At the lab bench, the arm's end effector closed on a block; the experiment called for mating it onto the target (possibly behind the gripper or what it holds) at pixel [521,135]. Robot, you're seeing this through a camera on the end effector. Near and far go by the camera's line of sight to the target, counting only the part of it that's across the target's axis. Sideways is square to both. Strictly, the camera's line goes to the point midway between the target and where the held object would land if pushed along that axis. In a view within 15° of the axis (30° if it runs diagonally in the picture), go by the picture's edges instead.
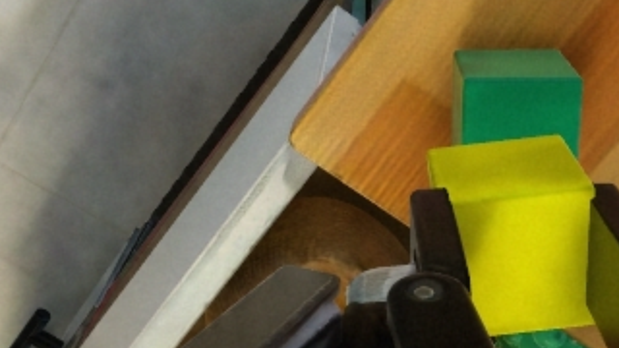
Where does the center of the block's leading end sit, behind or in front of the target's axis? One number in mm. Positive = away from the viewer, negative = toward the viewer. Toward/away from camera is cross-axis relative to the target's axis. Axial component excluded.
2.2
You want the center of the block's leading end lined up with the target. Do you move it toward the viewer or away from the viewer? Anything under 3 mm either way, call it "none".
none
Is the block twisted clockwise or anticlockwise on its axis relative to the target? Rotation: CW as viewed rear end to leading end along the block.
Anticlockwise
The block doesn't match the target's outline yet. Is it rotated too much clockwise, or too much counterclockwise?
It's rotated too much counterclockwise.
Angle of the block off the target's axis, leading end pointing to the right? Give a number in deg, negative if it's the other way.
-1
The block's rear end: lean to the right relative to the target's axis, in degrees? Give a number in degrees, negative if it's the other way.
1
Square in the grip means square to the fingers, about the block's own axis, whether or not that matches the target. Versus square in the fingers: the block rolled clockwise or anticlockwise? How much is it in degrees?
5 degrees anticlockwise
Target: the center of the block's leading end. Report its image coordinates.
(498, 202)
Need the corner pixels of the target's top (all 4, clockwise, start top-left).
(464, 79), (583, 78), (576, 189), (461, 189)
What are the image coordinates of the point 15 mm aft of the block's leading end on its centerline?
(509, 232)
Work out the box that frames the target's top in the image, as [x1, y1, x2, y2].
[461, 78, 583, 189]
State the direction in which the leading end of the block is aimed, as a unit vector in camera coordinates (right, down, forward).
[-0.02, -0.28, 0.96]
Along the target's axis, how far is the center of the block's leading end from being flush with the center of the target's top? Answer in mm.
25.6 mm
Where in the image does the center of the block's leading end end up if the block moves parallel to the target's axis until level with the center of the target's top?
(483, 158)
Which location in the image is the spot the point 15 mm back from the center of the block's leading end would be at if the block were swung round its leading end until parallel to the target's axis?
(508, 233)
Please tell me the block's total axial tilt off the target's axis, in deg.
1
